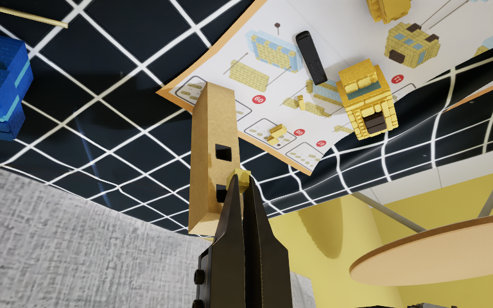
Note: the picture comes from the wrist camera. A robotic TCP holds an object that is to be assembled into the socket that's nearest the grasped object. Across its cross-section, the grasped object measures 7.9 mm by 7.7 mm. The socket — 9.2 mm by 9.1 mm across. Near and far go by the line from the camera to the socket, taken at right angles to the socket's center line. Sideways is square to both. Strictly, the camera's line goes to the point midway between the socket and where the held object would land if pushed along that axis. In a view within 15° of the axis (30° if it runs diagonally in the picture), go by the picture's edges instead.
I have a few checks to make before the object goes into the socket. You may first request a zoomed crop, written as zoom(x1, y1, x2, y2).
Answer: zoom(170, 140, 270, 240)
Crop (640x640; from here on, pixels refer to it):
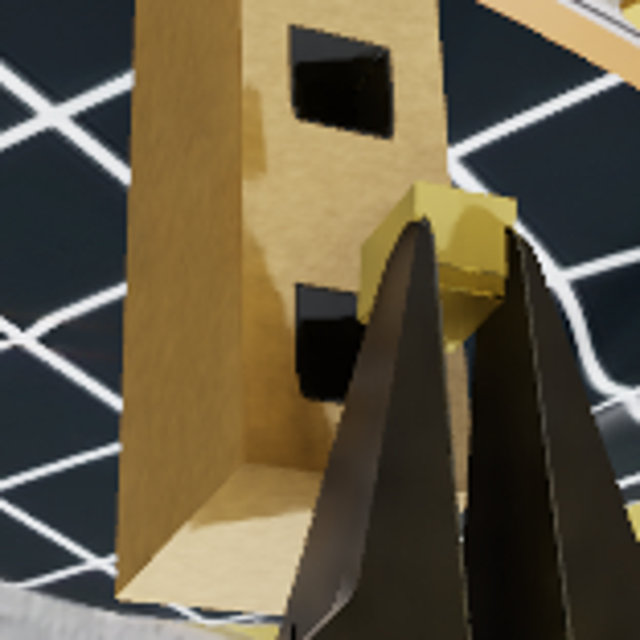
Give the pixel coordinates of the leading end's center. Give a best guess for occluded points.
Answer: (406, 301)
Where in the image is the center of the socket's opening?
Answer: (353, 348)
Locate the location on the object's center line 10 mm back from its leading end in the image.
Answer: (457, 247)
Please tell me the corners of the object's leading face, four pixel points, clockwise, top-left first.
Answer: (360, 245), (454, 262), (453, 357), (357, 341)
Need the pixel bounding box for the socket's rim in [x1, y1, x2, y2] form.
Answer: [299, 287, 408, 409]
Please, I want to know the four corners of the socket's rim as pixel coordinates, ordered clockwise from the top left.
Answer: (299, 287), (402, 305), (408, 409), (301, 393)
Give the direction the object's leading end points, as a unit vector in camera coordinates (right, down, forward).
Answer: [-0.40, 0.47, 0.79]
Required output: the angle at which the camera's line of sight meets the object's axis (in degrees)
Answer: 32
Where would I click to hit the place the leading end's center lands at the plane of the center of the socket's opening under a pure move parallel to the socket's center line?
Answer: (359, 350)
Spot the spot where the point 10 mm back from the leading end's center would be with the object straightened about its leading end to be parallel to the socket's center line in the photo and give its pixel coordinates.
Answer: (467, 237)
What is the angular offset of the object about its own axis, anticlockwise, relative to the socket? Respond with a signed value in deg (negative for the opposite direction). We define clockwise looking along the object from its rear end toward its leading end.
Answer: -2
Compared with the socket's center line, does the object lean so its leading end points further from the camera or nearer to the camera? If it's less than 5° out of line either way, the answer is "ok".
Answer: further
